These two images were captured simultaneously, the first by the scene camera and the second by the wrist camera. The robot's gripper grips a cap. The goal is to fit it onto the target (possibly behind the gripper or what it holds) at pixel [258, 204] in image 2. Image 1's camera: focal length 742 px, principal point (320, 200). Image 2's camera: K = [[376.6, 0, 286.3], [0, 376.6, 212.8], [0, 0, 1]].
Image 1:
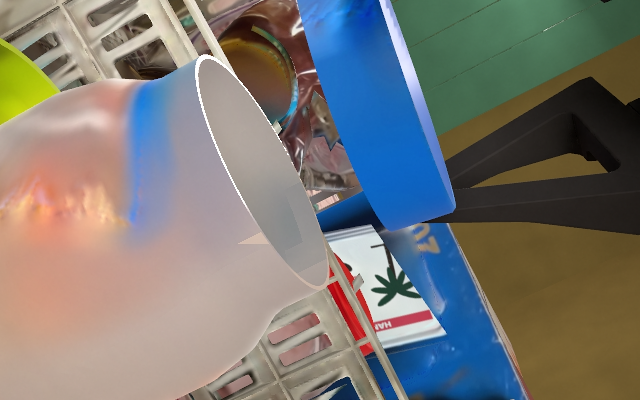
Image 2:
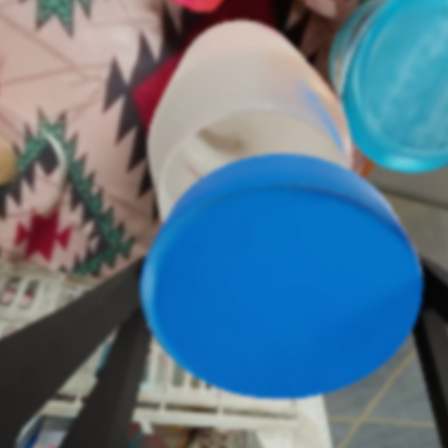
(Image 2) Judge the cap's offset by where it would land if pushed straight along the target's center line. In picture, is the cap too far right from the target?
Yes
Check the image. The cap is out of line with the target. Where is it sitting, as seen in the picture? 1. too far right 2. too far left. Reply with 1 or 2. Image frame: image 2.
1
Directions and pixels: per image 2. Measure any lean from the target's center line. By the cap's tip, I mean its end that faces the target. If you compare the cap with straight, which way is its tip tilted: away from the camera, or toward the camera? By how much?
Away from the camera, 6 degrees
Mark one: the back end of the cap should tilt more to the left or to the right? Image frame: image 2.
right
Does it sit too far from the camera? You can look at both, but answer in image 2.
Yes.
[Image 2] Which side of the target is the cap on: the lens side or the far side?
the far side
